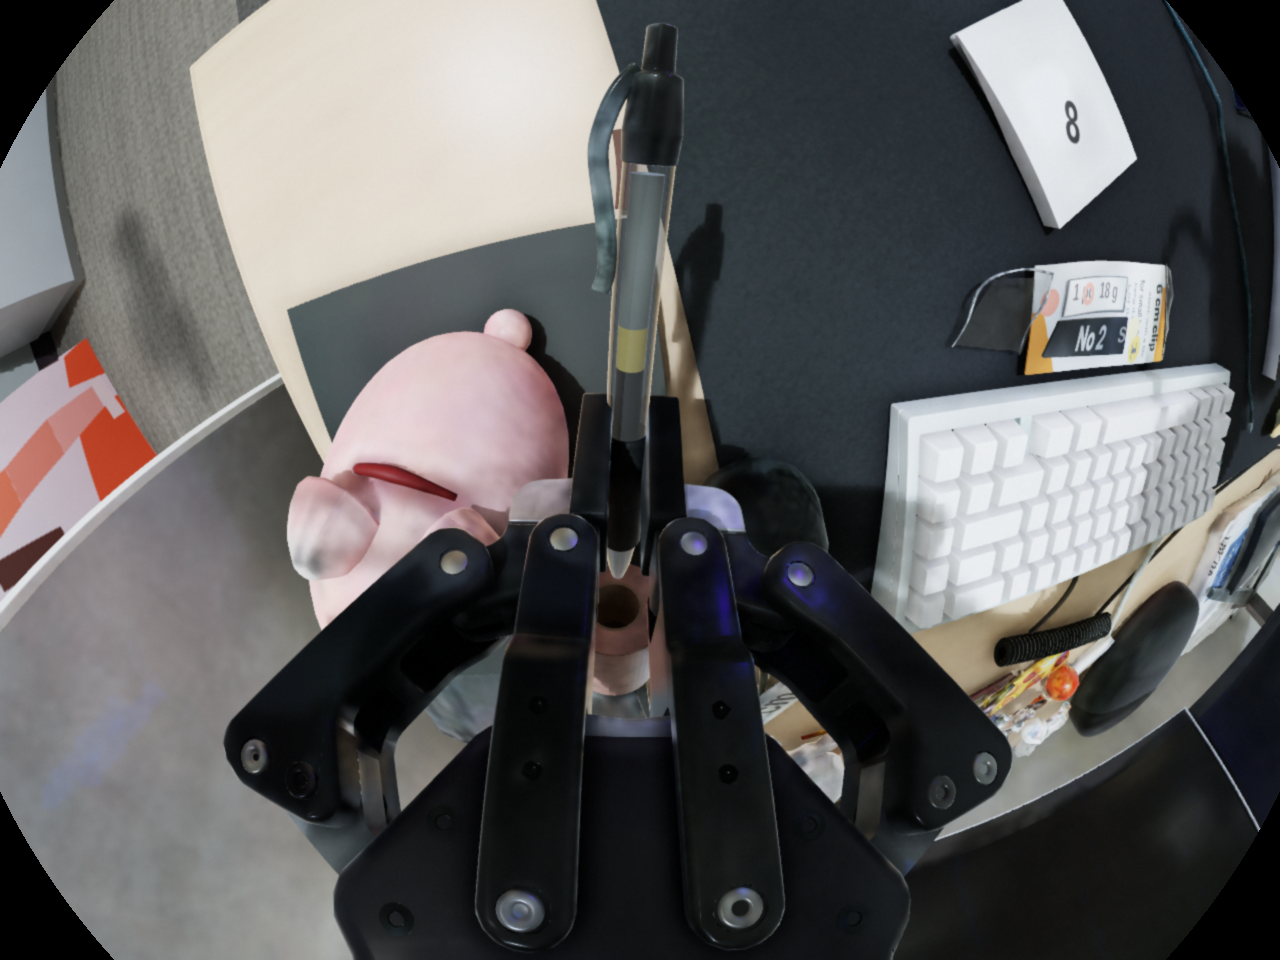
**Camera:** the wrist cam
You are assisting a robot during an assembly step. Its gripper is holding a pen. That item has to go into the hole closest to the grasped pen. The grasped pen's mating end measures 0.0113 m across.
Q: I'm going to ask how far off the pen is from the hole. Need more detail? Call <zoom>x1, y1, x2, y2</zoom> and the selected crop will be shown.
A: <zoom>530, 450, 720, 640</zoom>
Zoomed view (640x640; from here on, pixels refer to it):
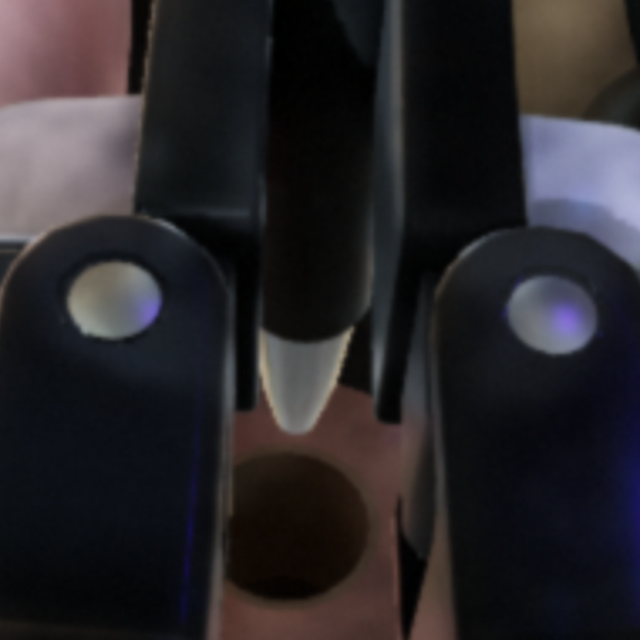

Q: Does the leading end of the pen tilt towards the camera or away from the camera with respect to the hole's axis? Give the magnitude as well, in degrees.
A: Towards, 7 degrees

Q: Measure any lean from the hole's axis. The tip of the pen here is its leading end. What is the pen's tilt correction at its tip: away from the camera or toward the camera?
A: The tip needs 7° away from the camera.

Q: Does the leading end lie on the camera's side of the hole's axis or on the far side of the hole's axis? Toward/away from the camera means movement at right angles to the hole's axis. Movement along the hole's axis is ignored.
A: Far side

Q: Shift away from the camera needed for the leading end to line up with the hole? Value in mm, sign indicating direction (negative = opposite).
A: -9.6
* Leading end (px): (295, 418)
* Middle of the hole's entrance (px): (285, 524)
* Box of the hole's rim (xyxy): [200, 452, 369, 601]
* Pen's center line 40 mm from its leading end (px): (319, 95)
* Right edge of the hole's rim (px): (369, 527)
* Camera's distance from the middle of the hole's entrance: 15.4 cm
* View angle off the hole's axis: 27 degrees
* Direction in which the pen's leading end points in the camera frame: [-0.08, 0.75, 0.65]
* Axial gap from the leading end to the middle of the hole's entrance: 3.2 mm
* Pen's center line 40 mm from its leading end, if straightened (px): (307, 143)
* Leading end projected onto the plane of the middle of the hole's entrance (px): (295, 436)
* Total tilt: 7 degrees
